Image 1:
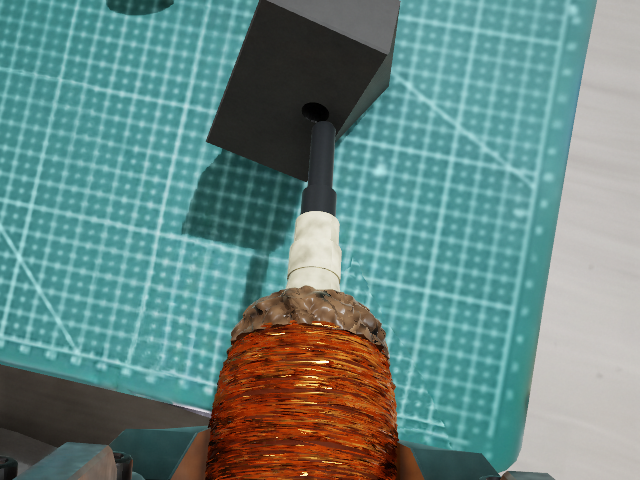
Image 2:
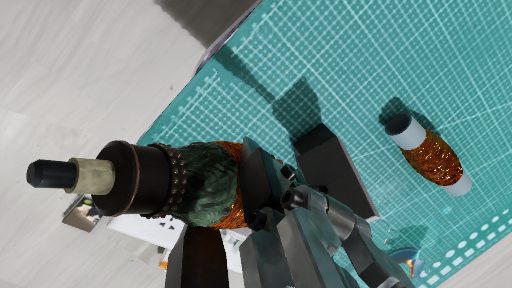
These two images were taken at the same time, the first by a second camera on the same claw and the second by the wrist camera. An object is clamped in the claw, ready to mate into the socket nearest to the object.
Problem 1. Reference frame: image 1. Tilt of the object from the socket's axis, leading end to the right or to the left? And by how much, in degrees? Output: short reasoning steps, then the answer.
Leading end at (323, 127)
50 mm back along its center line: (313, 287)
If it were straight, that would be at (281, 284)
The difference has a component of 31.2 px to the right
At about 4.32 px/mm, that's 31.2 / 4.32 = 7.2 mm
Its tail end leans asin(7.2 / 50) = 8° that way, so its leading end points to the left
Answer: left, 8°

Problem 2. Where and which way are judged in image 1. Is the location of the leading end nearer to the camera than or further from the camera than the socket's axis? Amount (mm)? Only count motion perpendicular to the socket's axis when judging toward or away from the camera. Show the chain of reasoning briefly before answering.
Image 1: leading end at (323, 127), socket at (315, 112)
Image 2: leading end at (315, 189), socket at (322, 189)
Let g be the gap along the axis, d the offset away from image 1's camera, and s the offset to the right in image 1
s ≈ 3.3 mm
In image 1 it looks 3.2 mm out along the axis: 0.73 g + 0.68 d - 0.01 s = 3.2
In image 2 it looks 1.6 mm across the axis (down is positive): -0.56 d + 0.83 s = 1.6
Solving: g = 2.5 mm, d = 2.0 mm
Answer: further, 2.0 mm

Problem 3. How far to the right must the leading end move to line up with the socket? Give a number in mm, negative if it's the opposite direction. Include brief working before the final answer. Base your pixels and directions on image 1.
Leading end at (323, 127), socket at (315, 112)
Gap along the axis ≈ 2.4 mm
Pushed straight in, it lands at (325, 121)
Its miss has a component of 12.2 px to the right
Scale that way ≈ 3.7 px/mm
Offset = 12.2 / 3.7 = 3.3 mm
Answer: -3.3

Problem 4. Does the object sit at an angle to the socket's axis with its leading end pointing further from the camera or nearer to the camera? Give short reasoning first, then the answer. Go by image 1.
If it were straight, the object would be seen about 48° from end-on
It's seen about 47° from end-on
Its tail end leans 48 - 47 = 1° nearer to the camera, so its leading end points further from the camera
Answer: further
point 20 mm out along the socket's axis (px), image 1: (299, 168)
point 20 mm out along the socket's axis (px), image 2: (312, 185)
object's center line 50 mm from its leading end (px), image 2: (276, 187)
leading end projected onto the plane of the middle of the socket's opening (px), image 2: (316, 190)

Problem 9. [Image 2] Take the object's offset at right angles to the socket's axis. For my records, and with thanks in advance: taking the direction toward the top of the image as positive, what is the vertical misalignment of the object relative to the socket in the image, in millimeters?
-1.6 mm

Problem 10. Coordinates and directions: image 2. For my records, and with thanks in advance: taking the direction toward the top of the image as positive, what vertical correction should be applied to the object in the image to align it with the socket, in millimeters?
+1.6 mm
